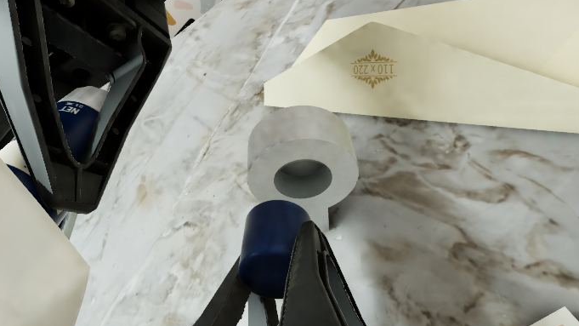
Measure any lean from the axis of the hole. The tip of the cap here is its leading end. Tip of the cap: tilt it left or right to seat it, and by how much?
Left by 3°
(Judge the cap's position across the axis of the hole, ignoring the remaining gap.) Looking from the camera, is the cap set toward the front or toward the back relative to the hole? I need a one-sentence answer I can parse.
It is set toward the front.
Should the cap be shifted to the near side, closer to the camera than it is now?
No
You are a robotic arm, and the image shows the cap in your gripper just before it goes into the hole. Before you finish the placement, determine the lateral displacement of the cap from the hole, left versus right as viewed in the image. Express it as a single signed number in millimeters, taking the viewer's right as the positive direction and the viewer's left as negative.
-12.0 mm
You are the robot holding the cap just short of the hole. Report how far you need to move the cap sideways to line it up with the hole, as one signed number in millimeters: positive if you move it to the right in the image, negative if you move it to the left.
+12.0 mm
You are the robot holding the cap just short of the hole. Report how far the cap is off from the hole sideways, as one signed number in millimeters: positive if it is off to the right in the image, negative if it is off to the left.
-12.0 mm
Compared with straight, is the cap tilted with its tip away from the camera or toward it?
It's tilted with its tip away from the camera.
